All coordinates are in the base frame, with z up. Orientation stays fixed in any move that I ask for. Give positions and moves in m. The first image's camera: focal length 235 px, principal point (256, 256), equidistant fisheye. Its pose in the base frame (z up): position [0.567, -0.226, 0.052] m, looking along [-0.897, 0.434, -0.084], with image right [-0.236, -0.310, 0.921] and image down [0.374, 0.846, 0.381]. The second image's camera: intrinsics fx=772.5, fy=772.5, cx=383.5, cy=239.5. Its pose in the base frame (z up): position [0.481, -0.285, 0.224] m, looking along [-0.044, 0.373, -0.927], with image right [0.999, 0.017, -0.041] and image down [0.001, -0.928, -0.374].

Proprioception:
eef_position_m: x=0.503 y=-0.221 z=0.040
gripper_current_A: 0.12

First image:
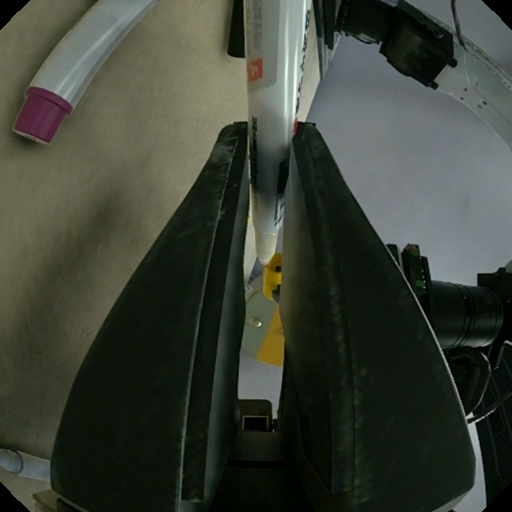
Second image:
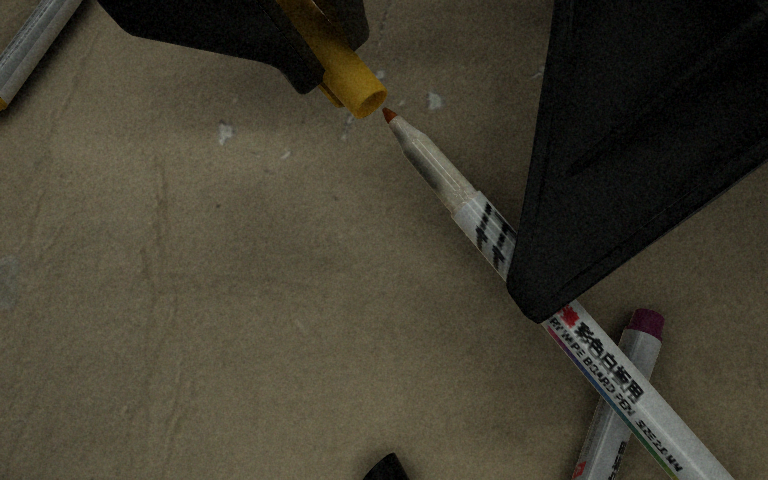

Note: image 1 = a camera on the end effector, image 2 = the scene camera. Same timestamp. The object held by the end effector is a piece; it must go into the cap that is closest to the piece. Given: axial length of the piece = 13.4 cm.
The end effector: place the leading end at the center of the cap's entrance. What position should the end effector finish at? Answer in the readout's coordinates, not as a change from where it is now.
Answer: x=0.500 y=-0.223 z=0.045
